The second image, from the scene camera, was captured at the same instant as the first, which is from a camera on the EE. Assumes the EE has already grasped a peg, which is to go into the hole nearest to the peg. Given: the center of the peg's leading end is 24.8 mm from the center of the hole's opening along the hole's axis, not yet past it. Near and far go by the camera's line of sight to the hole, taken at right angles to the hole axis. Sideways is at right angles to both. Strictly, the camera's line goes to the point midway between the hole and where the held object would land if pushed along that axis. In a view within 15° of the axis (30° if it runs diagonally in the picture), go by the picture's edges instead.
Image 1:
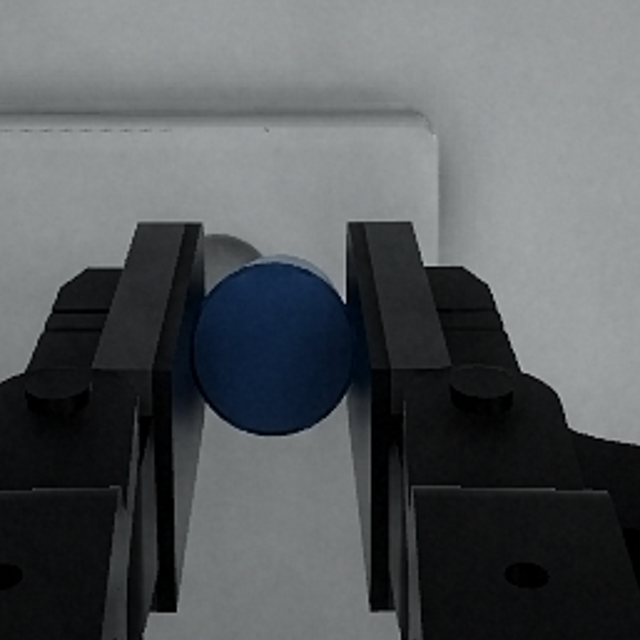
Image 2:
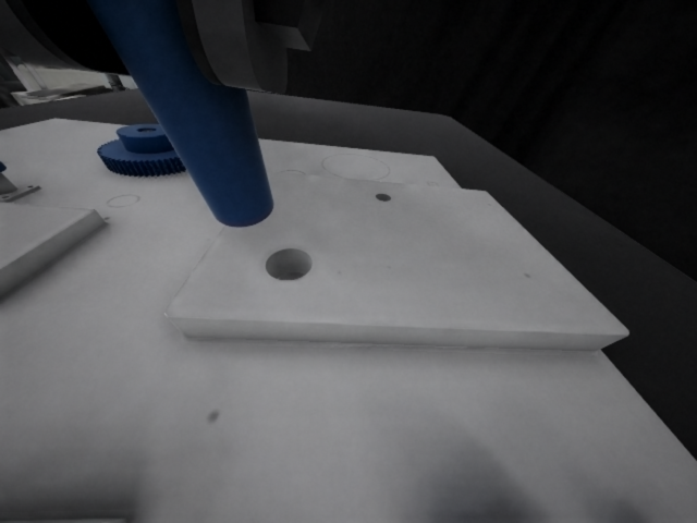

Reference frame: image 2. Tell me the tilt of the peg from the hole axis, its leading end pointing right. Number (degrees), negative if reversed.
4
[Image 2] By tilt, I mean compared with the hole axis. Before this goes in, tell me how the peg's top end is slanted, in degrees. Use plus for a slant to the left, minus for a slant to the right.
+4°
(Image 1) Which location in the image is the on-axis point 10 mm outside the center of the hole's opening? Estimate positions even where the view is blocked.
[213, 312]
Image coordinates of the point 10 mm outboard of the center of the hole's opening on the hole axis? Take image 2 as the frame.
[286, 242]
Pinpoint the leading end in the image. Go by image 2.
[244, 206]
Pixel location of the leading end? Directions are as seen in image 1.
[280, 318]
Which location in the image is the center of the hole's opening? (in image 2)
[289, 263]
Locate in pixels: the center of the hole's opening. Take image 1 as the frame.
[216, 292]
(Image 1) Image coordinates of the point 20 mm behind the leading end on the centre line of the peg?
[278, 328]
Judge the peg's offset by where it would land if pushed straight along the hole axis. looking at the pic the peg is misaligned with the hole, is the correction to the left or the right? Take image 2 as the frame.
to the right
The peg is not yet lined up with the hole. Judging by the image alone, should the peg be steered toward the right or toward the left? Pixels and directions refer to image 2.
Toward the right
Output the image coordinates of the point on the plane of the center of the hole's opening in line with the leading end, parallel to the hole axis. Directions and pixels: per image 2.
[261, 268]
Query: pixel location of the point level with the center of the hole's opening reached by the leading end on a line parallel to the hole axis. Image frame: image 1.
[281, 268]
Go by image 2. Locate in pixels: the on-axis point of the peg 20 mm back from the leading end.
[214, 132]
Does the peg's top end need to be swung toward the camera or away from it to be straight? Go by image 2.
The top end needs to be swung away from the camera.
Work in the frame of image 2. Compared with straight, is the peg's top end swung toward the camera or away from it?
The top end is swung toward the camera.
